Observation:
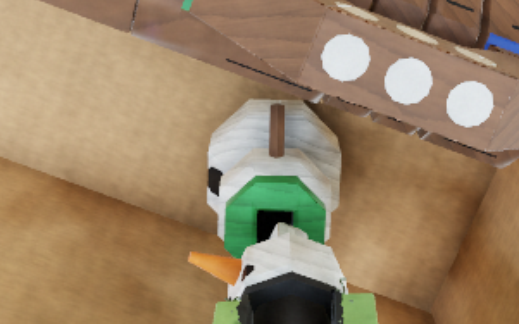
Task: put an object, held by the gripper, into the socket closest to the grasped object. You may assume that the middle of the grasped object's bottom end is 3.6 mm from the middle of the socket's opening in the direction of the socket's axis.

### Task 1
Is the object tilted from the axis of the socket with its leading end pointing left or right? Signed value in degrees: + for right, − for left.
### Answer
0
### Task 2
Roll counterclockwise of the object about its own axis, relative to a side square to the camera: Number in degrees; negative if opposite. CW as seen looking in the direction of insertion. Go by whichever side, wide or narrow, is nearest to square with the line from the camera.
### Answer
-26
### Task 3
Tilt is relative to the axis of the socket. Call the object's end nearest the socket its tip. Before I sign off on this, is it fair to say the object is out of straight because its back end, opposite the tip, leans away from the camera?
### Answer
Yes
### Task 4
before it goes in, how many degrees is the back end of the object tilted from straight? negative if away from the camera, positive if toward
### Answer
-9°
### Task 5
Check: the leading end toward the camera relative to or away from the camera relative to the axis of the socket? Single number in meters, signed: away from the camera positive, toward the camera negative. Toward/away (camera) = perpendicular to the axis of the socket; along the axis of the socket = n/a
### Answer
-0.0008
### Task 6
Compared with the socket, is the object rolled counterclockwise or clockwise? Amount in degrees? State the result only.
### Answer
Clockwise, 22°
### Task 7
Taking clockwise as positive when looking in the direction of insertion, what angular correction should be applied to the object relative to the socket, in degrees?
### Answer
-22°
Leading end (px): [285, 233]
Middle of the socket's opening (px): [274, 230]
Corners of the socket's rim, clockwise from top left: [254, 210], [296, 211], [294, 249], [253, 249]
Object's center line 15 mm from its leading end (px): [287, 276]
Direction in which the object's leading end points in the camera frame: [-0.04, -0.31, 0.95]
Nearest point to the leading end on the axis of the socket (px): [275, 237]
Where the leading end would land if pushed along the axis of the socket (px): [285, 226]
